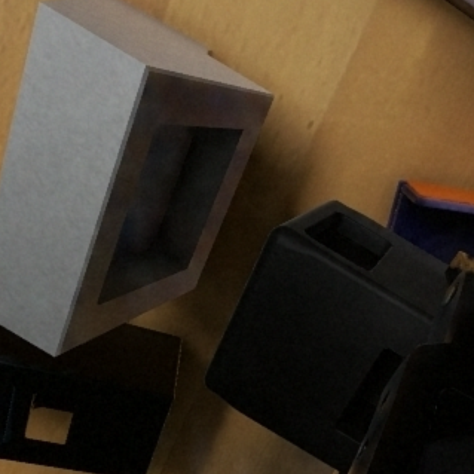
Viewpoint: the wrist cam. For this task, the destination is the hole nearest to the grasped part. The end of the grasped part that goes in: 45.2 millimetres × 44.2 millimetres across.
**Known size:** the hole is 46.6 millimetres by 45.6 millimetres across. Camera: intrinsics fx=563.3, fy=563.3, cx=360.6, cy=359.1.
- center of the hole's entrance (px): [175, 211]
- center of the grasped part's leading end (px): [267, 284]
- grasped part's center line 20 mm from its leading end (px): [335, 325]
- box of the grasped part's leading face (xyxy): [196, 196, 329, 385]
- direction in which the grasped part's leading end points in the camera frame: [-0.86, -0.52, -0.01]
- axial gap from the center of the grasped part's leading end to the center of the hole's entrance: 32.0 mm
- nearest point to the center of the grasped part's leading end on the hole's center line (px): [279, 273]
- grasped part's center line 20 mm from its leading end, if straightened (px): [335, 325]
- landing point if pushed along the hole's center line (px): [159, 219]
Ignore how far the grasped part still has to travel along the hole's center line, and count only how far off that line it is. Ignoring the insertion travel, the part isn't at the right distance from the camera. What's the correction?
Move it farther from the camera.
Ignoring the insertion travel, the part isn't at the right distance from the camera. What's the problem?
It's too close to the camera.
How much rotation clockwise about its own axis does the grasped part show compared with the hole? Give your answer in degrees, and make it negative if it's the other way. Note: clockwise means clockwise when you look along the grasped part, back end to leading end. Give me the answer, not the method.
-2
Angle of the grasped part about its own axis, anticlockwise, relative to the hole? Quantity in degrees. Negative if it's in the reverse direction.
+2
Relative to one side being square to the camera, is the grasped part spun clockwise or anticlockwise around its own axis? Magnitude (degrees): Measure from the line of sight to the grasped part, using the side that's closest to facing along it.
anticlockwise, 25 degrees
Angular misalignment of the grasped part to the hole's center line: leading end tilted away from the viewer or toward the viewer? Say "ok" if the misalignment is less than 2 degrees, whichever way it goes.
ok
